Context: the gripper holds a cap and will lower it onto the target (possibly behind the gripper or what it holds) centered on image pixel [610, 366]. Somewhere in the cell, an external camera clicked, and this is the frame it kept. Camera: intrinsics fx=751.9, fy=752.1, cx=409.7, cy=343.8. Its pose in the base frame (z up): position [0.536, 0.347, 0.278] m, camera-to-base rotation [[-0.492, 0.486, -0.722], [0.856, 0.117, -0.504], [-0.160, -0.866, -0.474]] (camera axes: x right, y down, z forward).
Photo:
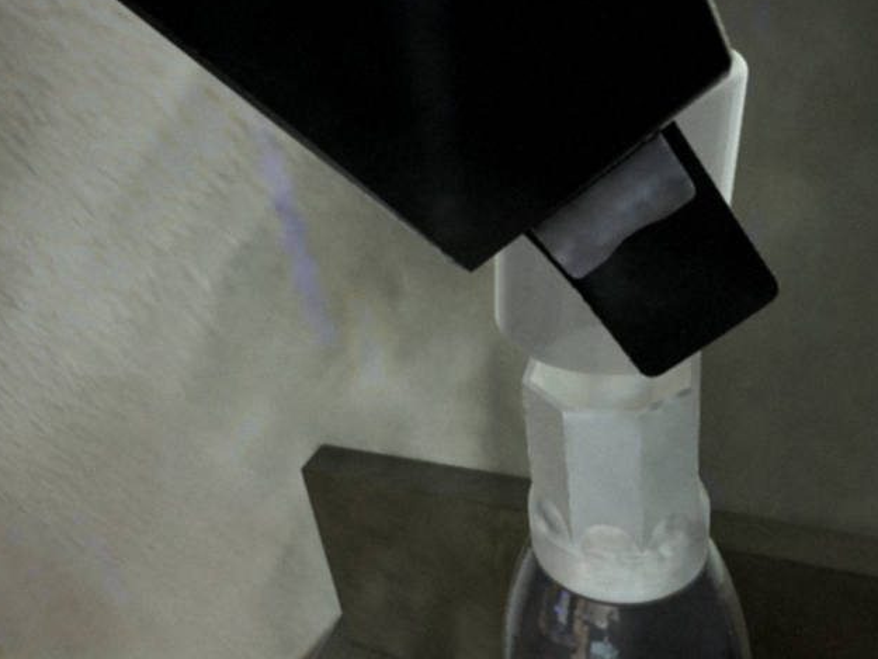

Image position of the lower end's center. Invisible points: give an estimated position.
(601, 310)

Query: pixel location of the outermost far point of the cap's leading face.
(600, 258)

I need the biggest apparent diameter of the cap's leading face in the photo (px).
219 px

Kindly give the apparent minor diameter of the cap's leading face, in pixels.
116 px

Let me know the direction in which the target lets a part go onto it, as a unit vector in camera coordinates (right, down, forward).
[0.16, 0.87, 0.47]

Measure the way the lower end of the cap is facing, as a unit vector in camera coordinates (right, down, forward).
[0.09, 0.81, 0.57]

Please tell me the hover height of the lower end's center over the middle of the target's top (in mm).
7.8 mm

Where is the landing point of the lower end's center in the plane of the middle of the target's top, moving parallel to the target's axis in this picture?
(603, 350)

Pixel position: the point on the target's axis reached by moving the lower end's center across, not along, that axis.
(609, 325)

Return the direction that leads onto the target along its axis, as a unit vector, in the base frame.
[0.00, 0.00, -1.00]

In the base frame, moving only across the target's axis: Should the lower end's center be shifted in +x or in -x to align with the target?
+x

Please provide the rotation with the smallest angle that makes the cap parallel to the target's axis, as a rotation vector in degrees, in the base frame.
[7, -4, 0]

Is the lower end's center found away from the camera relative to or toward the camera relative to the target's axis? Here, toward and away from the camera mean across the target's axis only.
Away

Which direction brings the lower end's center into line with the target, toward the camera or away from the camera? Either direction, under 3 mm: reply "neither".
Toward

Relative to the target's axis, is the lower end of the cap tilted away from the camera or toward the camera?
Away

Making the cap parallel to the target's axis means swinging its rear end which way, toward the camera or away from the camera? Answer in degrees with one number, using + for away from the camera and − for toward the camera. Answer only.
6

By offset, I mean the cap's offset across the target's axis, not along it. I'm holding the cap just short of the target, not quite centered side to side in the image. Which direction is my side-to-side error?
Leftward.

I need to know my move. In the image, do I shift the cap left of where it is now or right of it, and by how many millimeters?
Right of it, 1.1 mm
